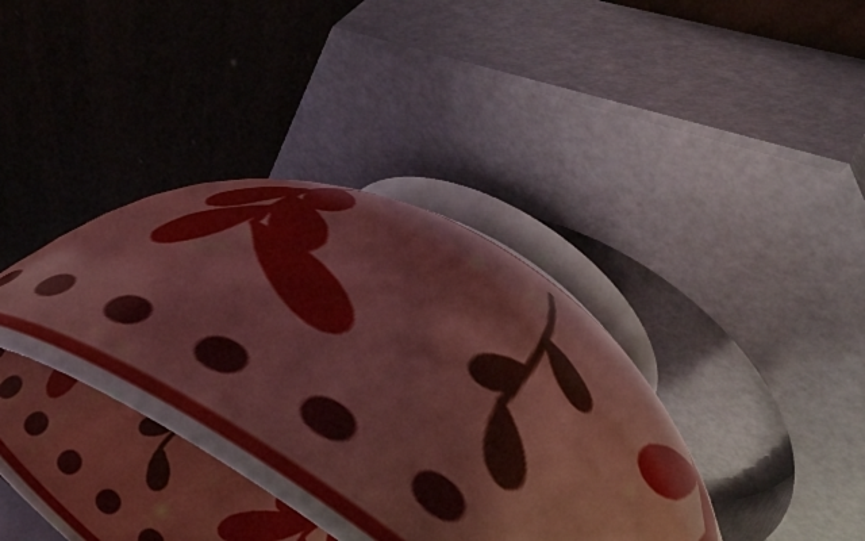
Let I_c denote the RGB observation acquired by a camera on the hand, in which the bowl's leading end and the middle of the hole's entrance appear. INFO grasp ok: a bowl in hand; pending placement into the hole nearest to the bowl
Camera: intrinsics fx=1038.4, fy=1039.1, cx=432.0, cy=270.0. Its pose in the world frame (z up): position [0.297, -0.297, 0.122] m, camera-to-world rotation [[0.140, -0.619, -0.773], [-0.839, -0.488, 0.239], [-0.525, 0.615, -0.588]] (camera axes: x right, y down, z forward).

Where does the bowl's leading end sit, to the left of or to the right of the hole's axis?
Left
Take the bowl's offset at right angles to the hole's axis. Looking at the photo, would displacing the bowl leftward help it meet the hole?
No
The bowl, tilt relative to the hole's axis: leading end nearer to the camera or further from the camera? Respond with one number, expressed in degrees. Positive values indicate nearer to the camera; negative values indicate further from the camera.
7
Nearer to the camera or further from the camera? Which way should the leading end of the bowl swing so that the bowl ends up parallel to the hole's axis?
Further
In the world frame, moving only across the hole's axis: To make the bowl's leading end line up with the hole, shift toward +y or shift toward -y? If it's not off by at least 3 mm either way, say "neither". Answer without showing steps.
-y
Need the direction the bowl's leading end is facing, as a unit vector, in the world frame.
[0.12, 0.02, -0.99]
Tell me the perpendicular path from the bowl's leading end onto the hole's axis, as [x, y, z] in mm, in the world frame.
[-18.3, -14.3, 0.0]
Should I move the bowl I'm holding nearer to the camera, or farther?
I should move it farther.
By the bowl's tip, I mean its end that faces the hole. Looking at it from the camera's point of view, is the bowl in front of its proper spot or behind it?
front
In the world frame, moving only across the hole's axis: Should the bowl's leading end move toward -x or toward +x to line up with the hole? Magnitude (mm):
18.3 mm -x
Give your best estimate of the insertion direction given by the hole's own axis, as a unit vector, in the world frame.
[0.00, 0.00, -1.00]
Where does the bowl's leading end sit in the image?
(490, 314)
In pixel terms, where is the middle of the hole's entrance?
(556, 402)
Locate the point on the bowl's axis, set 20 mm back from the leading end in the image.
(422, 412)
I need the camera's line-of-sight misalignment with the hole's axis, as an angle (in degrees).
56
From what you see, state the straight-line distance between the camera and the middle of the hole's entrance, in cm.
17.7 cm
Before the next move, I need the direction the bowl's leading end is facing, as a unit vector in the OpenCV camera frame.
[0.52, -0.69, 0.50]
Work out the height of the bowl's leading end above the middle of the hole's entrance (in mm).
4.7
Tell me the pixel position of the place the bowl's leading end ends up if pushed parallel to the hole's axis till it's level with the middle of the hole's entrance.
(504, 294)
